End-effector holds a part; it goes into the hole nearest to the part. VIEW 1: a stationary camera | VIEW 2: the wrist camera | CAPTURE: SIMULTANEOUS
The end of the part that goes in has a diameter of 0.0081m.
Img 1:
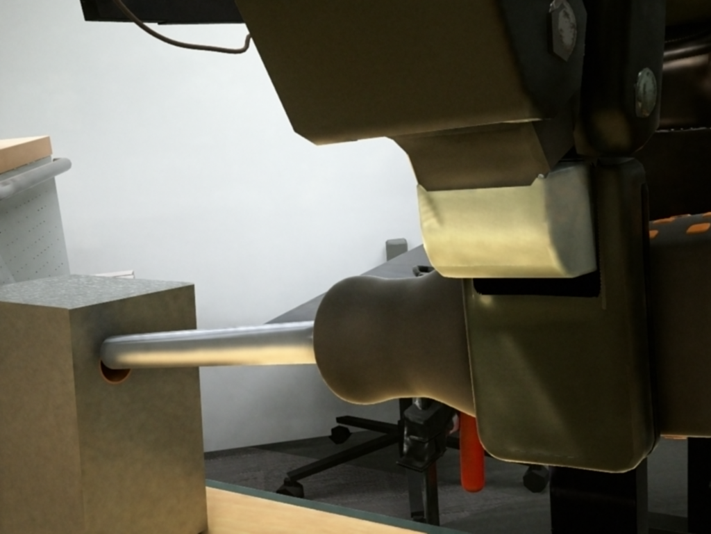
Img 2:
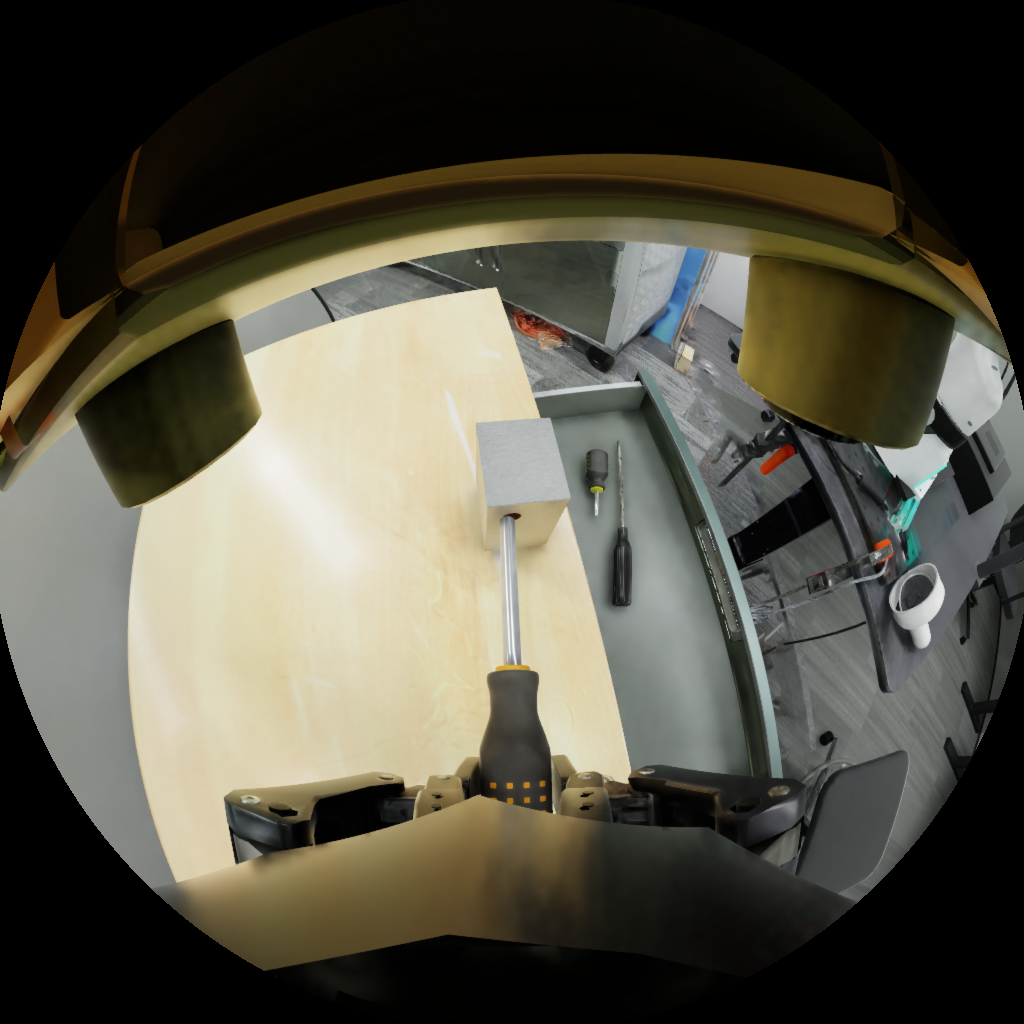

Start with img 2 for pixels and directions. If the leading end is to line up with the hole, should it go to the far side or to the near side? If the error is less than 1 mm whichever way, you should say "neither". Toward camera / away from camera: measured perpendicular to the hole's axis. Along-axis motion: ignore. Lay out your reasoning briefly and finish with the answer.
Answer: Img 2: leading end at (507, 519), hole at (511, 517)
Img 1: leading end at (113, 352), hole at (116, 361)
Let g be the gap along the axis, d the offset away from img 2's camera, and s the offset to the right in img 2
s ≈ -2.5 mm
In img 2 it looks 1.0 mm out along the axis: 0.93 g + 0.38 d = 1.0
In img 1 it looks -1.9 mm across the axis (down is positive): 0.89 d - 0.46 s = -1.9
Solving: g = 2.5 mm, d = -3.4 mm
Answer: Far side
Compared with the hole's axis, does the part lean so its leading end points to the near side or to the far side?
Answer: Far side
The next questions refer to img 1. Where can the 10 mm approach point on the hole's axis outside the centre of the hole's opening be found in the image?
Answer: (145, 365)
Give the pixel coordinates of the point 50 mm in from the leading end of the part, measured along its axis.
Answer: (251, 344)
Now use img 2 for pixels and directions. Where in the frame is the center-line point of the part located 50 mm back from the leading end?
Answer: (510, 614)
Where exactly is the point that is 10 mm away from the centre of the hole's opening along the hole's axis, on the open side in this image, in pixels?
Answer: (514, 534)
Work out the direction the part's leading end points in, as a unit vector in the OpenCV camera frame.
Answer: [-0.03, -0.84, 0.54]
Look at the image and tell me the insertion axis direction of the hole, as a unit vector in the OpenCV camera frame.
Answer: [-0.15, -0.91, 0.39]
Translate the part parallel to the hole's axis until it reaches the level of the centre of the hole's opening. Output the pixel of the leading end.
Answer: (506, 515)
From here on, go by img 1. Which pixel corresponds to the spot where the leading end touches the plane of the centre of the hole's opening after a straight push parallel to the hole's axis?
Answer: (106, 351)
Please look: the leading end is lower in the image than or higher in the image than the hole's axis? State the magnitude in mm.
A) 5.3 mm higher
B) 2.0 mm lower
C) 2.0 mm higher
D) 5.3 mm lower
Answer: C
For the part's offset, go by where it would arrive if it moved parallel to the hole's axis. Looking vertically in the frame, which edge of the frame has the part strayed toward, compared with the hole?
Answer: The top edge
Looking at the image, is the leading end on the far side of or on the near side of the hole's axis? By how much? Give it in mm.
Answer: Near side, 3.8 mm
